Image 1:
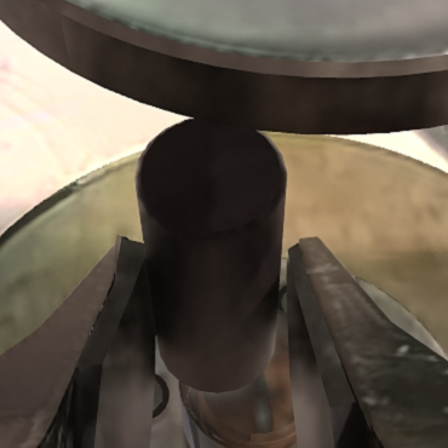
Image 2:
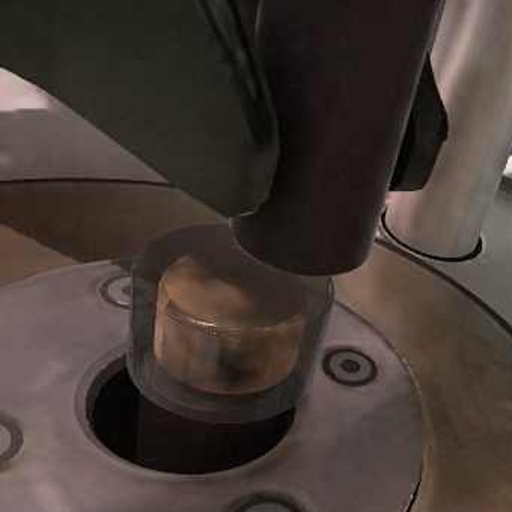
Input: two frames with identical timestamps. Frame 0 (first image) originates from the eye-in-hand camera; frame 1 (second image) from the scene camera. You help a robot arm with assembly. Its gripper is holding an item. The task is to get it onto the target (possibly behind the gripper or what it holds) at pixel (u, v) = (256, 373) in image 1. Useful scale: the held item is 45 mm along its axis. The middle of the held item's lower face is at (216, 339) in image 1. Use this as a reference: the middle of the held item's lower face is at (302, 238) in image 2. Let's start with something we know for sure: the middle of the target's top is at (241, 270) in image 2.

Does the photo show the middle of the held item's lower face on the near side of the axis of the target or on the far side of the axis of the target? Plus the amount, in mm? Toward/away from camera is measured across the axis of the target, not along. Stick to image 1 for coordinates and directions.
Far side, 3 mm

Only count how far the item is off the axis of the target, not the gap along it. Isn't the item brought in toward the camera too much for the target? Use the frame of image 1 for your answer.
No

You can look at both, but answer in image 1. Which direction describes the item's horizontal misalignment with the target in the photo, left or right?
Left
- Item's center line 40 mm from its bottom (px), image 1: (211, 195)
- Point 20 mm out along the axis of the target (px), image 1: (259, 314)
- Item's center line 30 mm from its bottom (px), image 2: (348, 18)
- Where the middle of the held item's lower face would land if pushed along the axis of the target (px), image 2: (294, 272)
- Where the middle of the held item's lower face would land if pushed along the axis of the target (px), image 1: (216, 355)
